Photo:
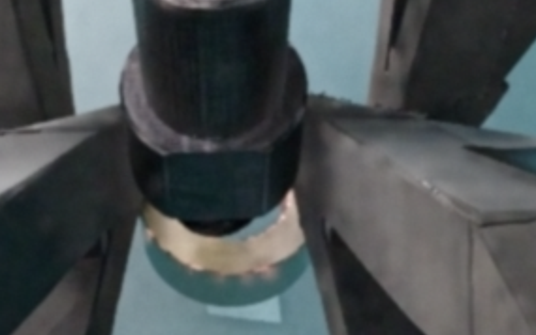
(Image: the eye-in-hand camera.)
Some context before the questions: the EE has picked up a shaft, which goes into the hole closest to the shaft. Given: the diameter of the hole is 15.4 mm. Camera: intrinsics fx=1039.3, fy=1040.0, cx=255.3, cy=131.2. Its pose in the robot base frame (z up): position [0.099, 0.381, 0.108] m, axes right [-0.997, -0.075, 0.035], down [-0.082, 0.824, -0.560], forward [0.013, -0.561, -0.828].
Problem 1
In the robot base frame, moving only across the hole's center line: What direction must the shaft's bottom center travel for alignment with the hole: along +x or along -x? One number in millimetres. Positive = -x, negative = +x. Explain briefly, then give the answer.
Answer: Move right ≈ 2.2 mm, along [-1.00, -0.08, 0.00]
Move to the far side ≈ 4.3 mm, along [0.08, -1.00, 0.00]
x: 2.2 × -1.0 + 4.3 × 0.08 = -1.9 mm
Answer: 1.9
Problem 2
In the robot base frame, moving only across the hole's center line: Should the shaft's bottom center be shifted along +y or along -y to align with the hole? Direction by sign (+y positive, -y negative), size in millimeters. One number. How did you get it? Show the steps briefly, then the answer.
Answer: Move right ≈ 2.2 mm, along [-1.00, -0.08, 0.00]
Move to the far side ≈ 4.3 mm, along [0.08, -1.00, 0.00]
y: 2.2 × -0.08 + 4.3 × -1.0 = -4.5 mm
Answer: -4.5
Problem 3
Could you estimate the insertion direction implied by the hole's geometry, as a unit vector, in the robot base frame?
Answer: [0.00, 0.00, -1.00]
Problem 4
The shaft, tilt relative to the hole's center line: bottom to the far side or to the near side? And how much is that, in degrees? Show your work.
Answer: Bottom at [214, 200]
30 mm back along its center line: [211, 62]
If it were straight, that would be at [215, 53]
The difference has a component of 8.7 px to the near side
At about 7.64 px/mm, that's 8.7 / 7.64 = 1.1 mm
Its top leans asin(1.1 / 30) = 2° that way, so its bottom points to the far side
Answer: Far side, 2°
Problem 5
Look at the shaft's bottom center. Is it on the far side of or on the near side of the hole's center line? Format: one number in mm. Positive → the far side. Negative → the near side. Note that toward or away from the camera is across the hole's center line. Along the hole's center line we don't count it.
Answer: -4.3
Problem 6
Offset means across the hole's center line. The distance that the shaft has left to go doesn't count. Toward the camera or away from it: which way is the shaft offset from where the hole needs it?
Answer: Toward
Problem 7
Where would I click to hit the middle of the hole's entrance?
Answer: [231, 189]
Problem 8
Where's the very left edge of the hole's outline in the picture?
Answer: [173, 188]
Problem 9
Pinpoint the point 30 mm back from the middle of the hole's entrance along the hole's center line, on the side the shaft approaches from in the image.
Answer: [235, 48]
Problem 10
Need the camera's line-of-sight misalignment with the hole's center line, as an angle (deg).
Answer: 31°
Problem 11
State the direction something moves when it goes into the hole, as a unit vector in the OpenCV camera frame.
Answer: [-0.04, 0.56, 0.83]
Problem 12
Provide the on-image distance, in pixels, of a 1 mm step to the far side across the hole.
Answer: 6.5
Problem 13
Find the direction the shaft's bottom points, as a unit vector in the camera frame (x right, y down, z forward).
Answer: [-0.02, 0.53, 0.85]
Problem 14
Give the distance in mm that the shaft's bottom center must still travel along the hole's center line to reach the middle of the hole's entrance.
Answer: 4.3 mm
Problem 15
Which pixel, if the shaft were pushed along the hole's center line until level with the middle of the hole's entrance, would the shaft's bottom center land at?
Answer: [214, 217]
